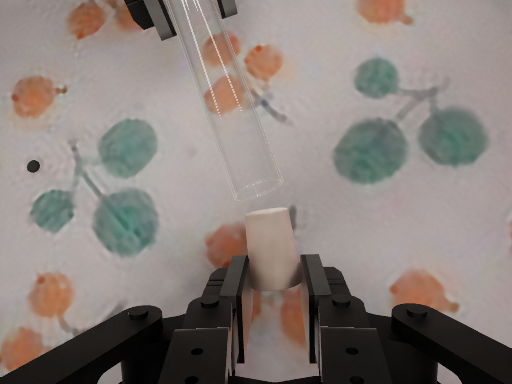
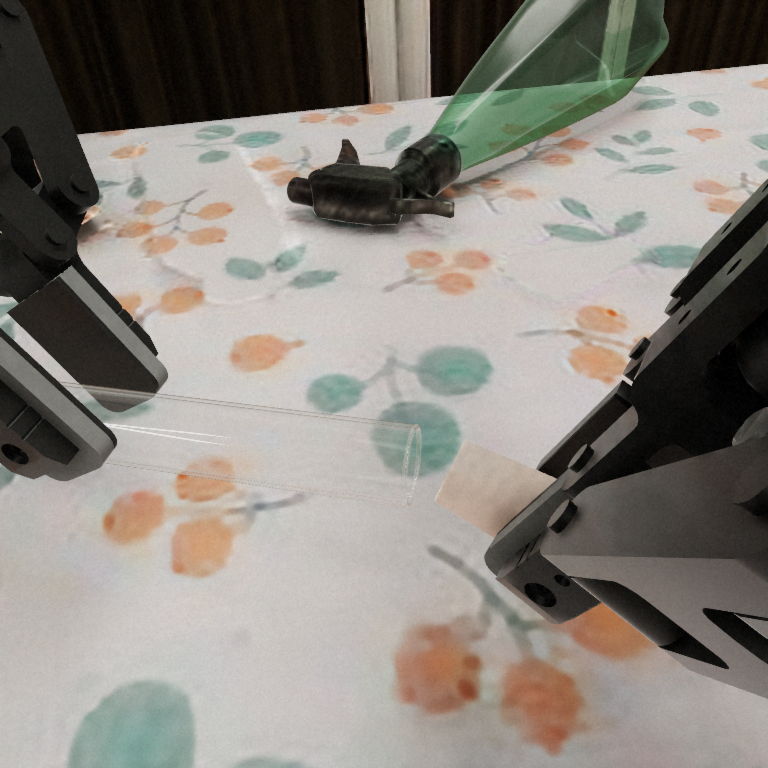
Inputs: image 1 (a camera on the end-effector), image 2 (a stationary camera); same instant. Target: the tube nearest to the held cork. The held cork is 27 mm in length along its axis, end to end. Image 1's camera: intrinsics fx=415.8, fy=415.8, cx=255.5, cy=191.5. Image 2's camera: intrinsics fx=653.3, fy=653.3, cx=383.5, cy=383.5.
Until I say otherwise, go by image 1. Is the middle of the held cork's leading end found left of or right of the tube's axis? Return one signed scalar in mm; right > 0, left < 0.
-0.1
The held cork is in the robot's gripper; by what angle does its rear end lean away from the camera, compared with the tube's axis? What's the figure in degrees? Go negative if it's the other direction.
+17
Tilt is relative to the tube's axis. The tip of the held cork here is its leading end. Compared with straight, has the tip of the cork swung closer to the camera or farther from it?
closer
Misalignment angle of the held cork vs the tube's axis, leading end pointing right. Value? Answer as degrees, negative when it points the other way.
+11
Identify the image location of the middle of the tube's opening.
[258, 190]
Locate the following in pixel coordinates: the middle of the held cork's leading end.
[266, 211]
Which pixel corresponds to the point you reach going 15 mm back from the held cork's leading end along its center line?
[272, 251]
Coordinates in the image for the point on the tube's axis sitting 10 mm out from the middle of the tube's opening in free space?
[268, 215]
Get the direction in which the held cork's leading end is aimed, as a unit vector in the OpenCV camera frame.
[-0.15, -0.99, -0.06]
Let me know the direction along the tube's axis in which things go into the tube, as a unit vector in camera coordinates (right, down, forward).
[-0.33, -0.91, 0.24]
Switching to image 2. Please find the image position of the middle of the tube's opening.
[414, 466]
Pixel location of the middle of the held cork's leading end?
[449, 469]
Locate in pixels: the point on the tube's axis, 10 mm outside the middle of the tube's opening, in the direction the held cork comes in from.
[456, 472]
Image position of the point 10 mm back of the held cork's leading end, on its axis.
[488, 490]
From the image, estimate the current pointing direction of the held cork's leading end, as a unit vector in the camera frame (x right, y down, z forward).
[-0.88, -0.45, 0.15]
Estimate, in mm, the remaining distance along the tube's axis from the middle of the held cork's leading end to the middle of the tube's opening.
8.3 mm
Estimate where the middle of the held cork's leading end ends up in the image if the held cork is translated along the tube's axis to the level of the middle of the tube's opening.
[414, 465]
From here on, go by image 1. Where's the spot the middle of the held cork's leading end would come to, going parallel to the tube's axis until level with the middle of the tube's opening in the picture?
[258, 190]
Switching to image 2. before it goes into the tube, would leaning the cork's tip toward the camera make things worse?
yes
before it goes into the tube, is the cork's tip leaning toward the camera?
yes
